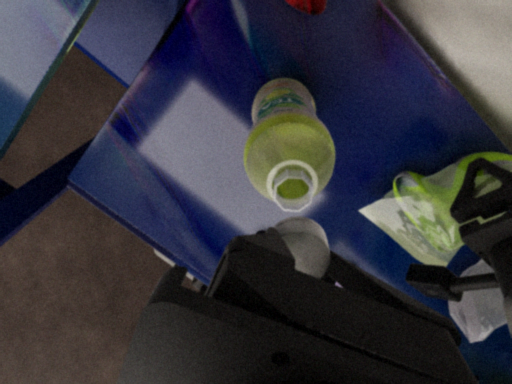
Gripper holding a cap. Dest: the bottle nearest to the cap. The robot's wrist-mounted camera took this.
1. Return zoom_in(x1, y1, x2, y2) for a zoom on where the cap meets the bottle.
zoom_in(240, 130, 390, 280)
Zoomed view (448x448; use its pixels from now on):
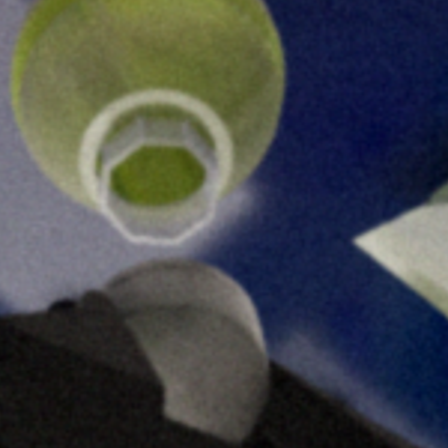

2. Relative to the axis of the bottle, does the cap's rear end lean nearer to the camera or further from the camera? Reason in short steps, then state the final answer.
If it were straight, the cap would be seen about 34° from end-on
It's seen about 30° from end-on
Its rear end leans 34 - 30 = 4° nearer to the camera, so its leading end points further from the camera
=> nearer

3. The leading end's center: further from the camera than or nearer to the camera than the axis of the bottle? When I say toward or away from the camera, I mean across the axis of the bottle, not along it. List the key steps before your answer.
Leading end at [170, 338], bottle at [158, 192]
Gap along the axis ≈ 33.7 mm
Pushed straight on, it lands at [161, 243]
Its miss has a component of 51.0 px further from the camera
Scale that way ≈ 4.44 px/mm
Offset = 51.0 / 4.44 = 11.5 mm
=> further
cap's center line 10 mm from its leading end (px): [173, 368]
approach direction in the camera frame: [0.05, -0.44, 0.90]
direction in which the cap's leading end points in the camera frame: [0.06, -0.37, 0.93]
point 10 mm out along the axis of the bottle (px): [161, 216]
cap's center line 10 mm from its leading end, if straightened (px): [173, 372]
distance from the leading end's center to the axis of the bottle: 11.5 mm
